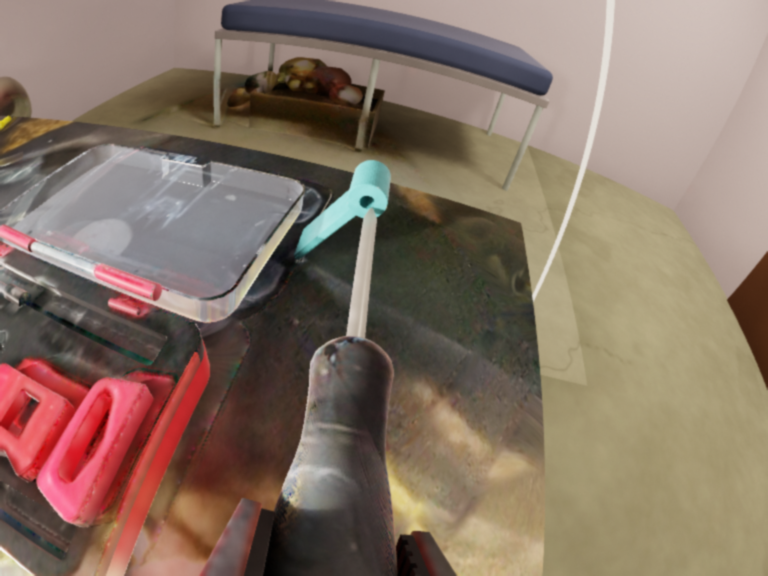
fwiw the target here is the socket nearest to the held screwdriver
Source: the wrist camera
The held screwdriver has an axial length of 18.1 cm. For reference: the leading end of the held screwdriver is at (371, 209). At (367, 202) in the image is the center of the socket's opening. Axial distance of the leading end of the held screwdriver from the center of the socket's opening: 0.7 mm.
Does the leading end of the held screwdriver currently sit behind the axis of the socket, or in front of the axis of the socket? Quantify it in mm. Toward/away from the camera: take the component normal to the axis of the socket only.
2.6 mm behind
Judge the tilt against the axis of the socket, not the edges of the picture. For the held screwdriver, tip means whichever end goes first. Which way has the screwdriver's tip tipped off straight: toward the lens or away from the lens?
Away from the lens, by 2°.
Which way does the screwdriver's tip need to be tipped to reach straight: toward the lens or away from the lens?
Toward the lens, by 2°.
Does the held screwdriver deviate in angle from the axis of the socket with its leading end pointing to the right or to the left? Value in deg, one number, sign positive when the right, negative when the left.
-1
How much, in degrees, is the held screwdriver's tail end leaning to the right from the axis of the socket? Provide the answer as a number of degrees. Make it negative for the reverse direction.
+1
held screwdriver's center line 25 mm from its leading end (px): (366, 243)
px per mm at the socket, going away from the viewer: 1.9
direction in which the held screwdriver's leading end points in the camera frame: [0.06, -0.69, 0.73]
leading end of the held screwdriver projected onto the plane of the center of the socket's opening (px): (371, 208)
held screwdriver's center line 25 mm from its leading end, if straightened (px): (365, 245)
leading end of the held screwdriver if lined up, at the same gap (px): (366, 203)
